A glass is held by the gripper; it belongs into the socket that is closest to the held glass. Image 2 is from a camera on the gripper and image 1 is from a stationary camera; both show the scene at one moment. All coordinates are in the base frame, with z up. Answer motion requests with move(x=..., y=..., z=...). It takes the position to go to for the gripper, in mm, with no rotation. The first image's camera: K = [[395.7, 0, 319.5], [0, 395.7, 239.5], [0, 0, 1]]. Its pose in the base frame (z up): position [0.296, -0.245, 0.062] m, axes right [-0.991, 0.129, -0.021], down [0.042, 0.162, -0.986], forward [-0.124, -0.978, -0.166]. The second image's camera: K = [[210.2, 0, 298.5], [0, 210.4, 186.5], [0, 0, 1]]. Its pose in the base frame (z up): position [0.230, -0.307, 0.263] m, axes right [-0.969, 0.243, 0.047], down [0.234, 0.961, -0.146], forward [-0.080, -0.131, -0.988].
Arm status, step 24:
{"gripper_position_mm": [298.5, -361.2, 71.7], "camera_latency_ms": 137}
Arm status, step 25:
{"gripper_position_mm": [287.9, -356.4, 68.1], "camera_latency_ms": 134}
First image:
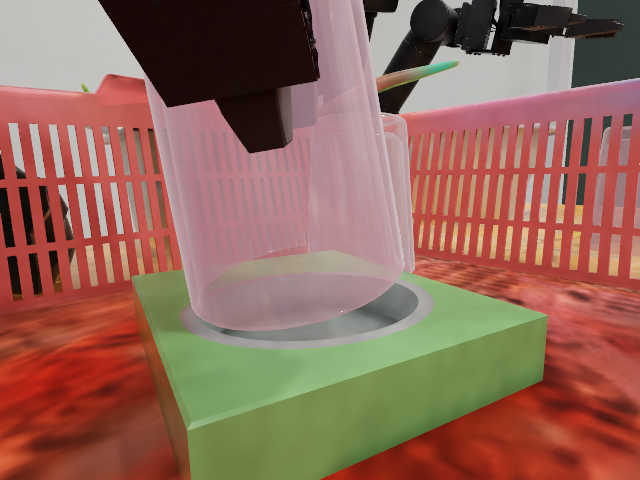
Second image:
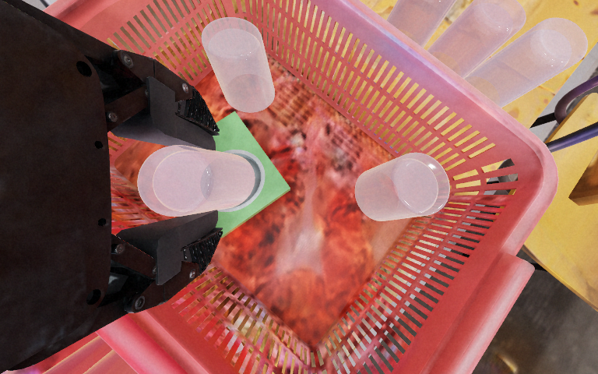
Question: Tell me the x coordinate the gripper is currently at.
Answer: 287.9
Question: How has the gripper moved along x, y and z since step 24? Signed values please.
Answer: [-10.6, 4.8, -3.6]
